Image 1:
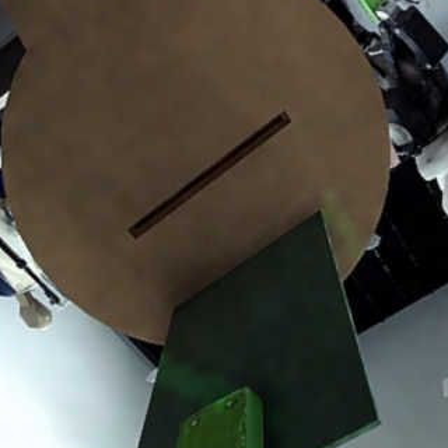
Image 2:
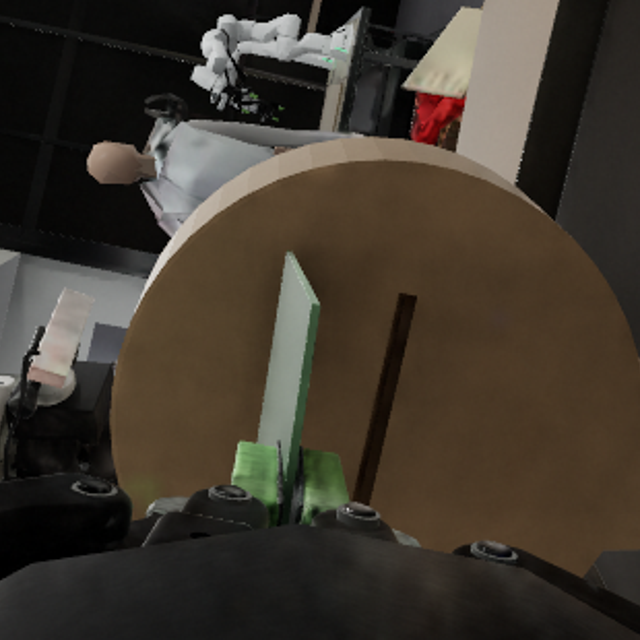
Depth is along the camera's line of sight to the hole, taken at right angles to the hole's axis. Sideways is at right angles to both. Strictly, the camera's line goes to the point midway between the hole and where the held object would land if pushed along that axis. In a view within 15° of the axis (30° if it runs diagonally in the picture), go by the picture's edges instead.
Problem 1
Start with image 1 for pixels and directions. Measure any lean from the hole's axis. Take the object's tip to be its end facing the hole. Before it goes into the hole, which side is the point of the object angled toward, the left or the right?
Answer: It's angled toward the right.
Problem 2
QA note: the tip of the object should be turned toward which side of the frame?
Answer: Left
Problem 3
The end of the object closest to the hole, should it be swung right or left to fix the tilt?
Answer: It should be swung left.
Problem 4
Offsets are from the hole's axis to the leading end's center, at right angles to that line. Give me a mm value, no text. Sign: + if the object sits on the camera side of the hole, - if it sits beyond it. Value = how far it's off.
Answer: -37.9
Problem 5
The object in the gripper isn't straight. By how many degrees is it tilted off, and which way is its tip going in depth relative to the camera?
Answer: 3°, tip toward the camera
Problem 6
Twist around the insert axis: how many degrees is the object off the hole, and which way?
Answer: 3°, counterclockwise
